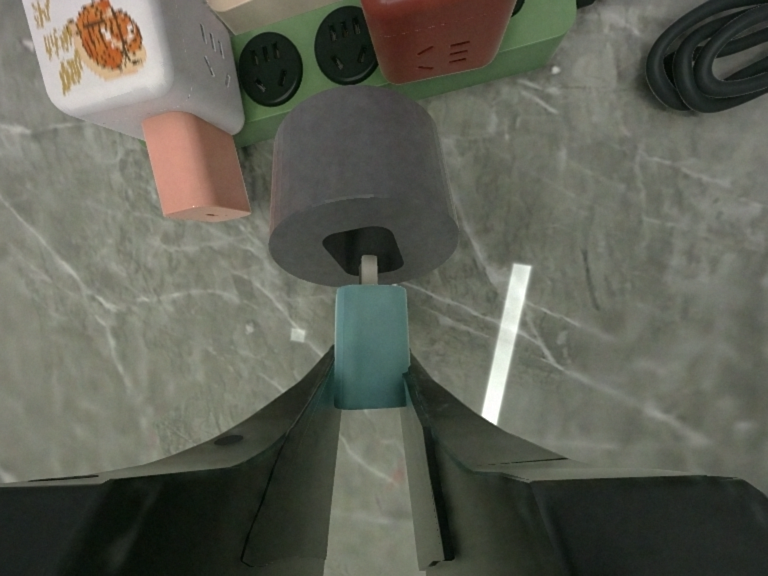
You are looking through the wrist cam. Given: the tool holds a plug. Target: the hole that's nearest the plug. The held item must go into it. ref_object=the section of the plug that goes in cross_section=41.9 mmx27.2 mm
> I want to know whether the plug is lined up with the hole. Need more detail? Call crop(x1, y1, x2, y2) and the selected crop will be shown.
crop(220, 180, 500, 460)
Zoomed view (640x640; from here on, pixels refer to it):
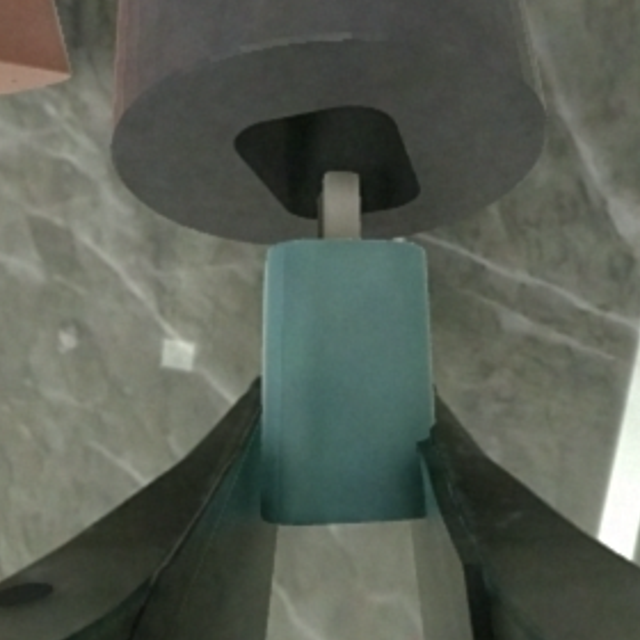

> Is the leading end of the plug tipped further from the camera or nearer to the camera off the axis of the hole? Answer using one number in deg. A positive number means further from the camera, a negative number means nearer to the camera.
-8

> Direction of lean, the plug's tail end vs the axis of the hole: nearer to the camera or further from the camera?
further

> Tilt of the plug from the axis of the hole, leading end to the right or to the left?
right

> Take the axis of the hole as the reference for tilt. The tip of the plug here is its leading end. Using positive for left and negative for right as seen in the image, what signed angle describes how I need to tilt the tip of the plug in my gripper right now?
3°

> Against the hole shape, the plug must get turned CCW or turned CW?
CCW

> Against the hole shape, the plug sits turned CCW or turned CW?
CW

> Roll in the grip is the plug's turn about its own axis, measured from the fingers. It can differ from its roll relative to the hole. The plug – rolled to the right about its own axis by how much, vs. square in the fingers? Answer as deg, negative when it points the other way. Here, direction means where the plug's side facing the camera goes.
8

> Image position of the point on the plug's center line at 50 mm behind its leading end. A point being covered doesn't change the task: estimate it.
(340, 455)

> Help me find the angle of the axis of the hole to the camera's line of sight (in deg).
63°

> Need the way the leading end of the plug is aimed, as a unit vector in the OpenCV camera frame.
[-0.02, -0.97, 0.23]

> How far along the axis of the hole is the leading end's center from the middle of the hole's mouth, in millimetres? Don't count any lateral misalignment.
2.7 mm

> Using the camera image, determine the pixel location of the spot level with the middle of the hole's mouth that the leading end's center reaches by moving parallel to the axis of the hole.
(336, 170)
